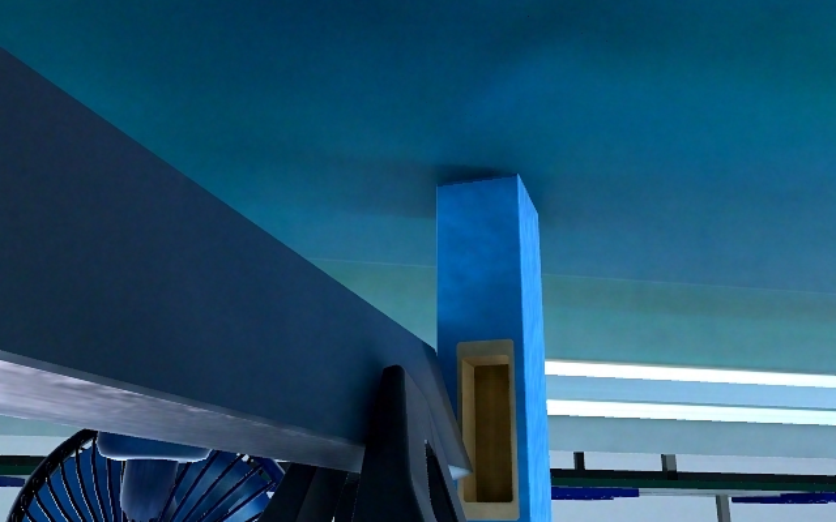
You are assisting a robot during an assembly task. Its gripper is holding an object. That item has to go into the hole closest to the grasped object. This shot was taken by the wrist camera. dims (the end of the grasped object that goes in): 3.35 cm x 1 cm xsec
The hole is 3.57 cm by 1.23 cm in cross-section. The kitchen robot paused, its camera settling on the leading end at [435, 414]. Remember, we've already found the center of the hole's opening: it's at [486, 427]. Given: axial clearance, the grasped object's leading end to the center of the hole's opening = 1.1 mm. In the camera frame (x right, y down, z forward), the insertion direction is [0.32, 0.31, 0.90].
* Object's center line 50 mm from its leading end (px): [357, 379]
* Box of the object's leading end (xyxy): [400, 347, 474, 486]
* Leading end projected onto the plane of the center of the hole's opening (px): [437, 415]

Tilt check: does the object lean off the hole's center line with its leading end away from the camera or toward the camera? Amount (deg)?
Toward, 1°

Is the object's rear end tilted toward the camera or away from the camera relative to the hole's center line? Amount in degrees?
Away, 1°

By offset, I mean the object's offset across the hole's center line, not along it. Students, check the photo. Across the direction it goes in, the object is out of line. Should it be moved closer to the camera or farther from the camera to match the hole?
Closer

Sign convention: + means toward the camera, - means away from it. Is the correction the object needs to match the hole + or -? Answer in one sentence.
The correction is +.

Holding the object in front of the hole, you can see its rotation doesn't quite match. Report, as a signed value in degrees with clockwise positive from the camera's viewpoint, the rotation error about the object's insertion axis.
-18 degrees

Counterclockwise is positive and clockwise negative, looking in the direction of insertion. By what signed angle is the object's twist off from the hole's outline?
+18°
